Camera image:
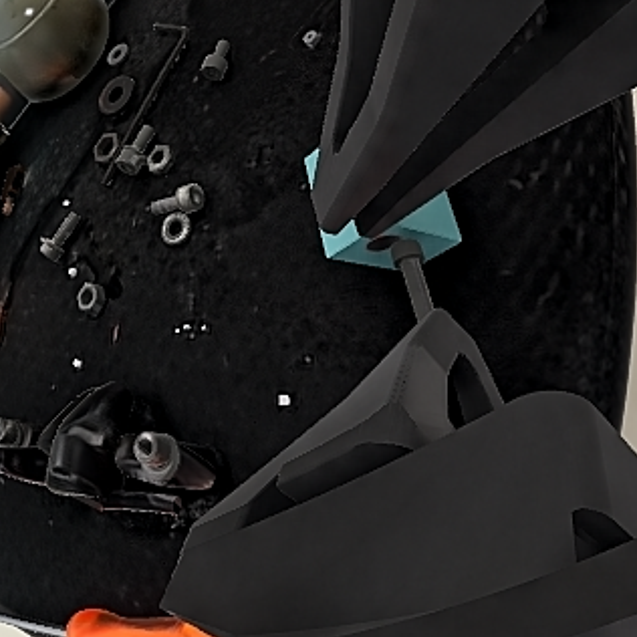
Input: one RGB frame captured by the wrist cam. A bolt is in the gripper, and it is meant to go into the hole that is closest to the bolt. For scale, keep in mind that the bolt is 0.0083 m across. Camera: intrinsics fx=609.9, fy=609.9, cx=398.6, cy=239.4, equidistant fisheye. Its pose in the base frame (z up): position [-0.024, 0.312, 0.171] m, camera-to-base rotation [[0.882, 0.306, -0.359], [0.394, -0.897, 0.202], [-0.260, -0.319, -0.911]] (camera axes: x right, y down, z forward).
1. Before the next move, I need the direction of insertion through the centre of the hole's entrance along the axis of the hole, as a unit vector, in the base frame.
[-0.63, 0.77, 0.00]
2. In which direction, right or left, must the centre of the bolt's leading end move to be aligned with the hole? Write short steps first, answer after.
Leading end at (404, 245), hole at (383, 243)
Gap along the axis ≈ 2.3 mm
Pushed straight in, it lands at (402, 237)
Its miss has a component of 19.4 px right
Scale that way ≈ 3.84 px/mm
Offset = 19.4 / 3.84 = 5.1 mm
So: left
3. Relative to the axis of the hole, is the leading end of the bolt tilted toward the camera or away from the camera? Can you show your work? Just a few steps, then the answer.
Leading end at (404, 245)
10 mm back along its center line: (414, 278)
If it were straight, that would be at (414, 280)
The difference has a component of 1.8 px toward the camera
At about 1.27 px/mm, that's 1.8 / 1.27 = 1.4 mm
Its rear end leans asin(1.4 / 10) = 8° that way, so its leading end points away from the camera
So: away
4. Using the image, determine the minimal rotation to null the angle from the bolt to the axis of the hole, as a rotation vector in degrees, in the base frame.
[6, 5, -2]
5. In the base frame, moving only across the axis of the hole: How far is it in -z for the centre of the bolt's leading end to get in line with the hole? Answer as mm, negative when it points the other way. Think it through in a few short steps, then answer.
Move right ≈ -5.0 mm, along [0.76, 0.62, -0.17]
Move away from the camera ≈ 0.3 mm, along [-0.13, -0.11, -0.98]
z: -5.0 × -0.17 + 0.3 × -0.98 = 0.6 mm
So: -0.6
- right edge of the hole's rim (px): (400, 238)
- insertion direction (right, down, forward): [-0.25, -0.89, 0.38]
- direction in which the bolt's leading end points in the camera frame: [-0.24, -0.82, 0.51]
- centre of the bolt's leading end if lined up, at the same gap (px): (385, 251)
